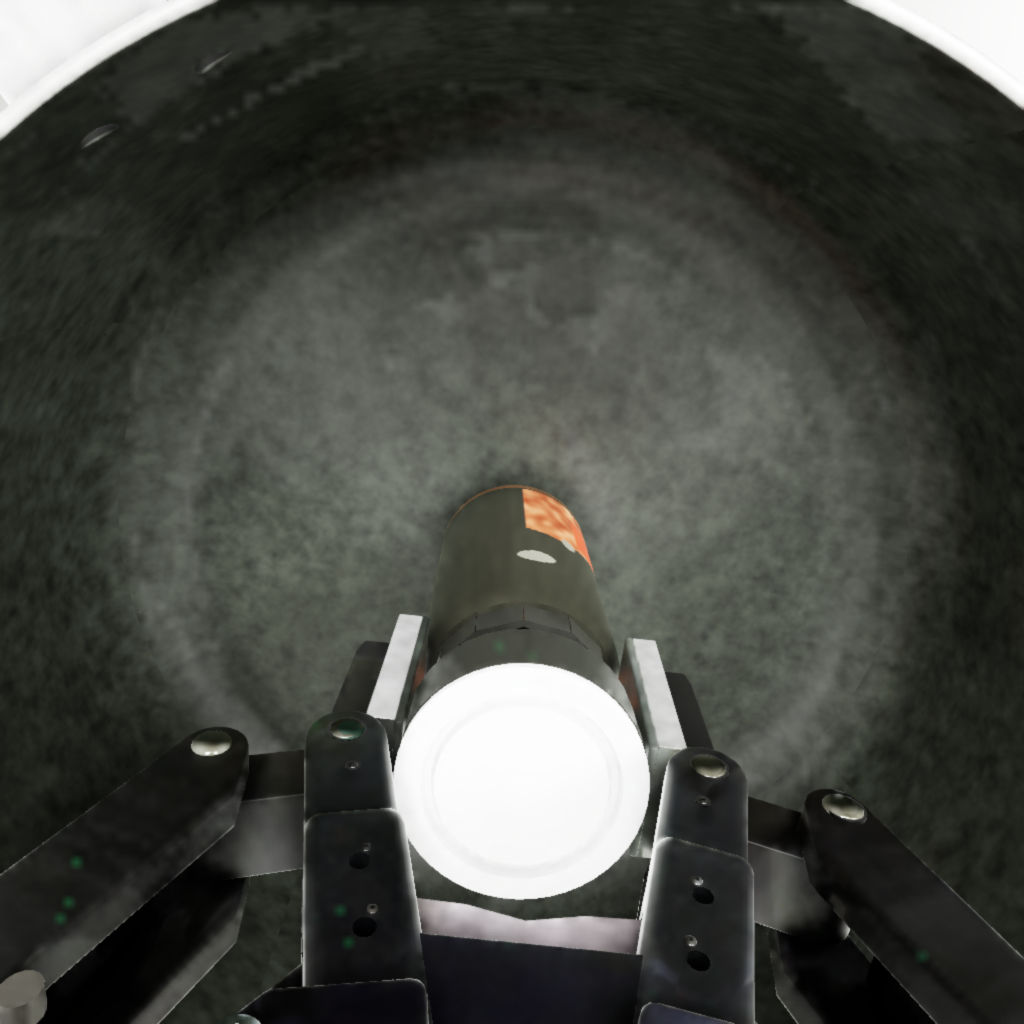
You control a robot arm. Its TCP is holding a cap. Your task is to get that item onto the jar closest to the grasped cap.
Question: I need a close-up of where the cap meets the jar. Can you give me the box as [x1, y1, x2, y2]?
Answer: [360, 550, 740, 930]
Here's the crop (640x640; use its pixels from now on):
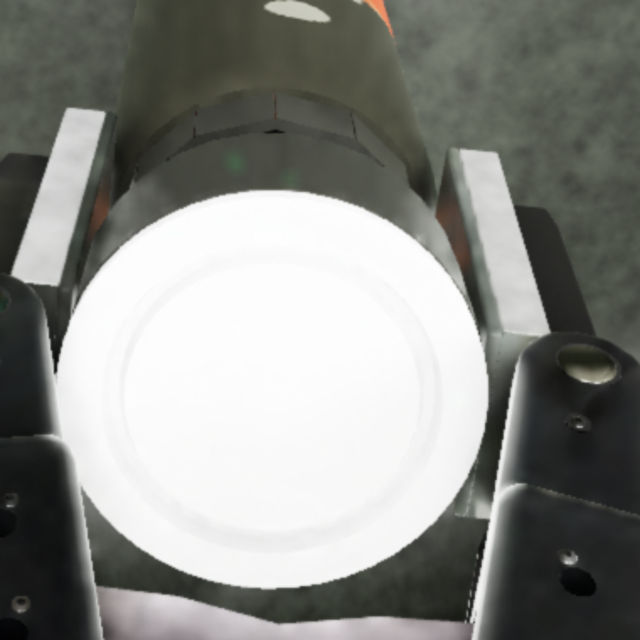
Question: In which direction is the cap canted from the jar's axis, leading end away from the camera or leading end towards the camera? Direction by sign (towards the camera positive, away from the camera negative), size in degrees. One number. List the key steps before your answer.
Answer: If it were straight, the cap would be seen about 34° from end-on
It's seen about 28° from end-on
Its tail end leans 34 - 28 = 6° towards the camera, so its leading end points away from the camera
So: -6
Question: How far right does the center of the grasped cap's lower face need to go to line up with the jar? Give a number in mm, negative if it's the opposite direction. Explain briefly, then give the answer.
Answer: Leading end at (270, 314), jar at (270, 260)
Gap along the axis ≈ 10.3 mm
Pushed straight on, it lands at (267, 262)
Its miss has a component of 2.7 px left
Scale that way ≈ 8.77 px/mm
Offset = 2.7 / 8.77 = 0.3 mm
So: 0.3
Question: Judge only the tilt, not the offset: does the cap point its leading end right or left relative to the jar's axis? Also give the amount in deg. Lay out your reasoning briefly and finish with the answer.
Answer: Leading end at (270, 314)
10 mm back along its center line: (271, 363)
If it were straight, that would be at (272, 372)
The difference has a component of 1.3 px left
At about 10.04 px/mm, that's 1.3 / 10.04 = 0.1 mm
Its tail end leans asin(0.1 / 10) = 1° that way, so its leading end points right
So: 1 degree right
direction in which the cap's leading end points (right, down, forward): [0.00, -0.21, 0.98]
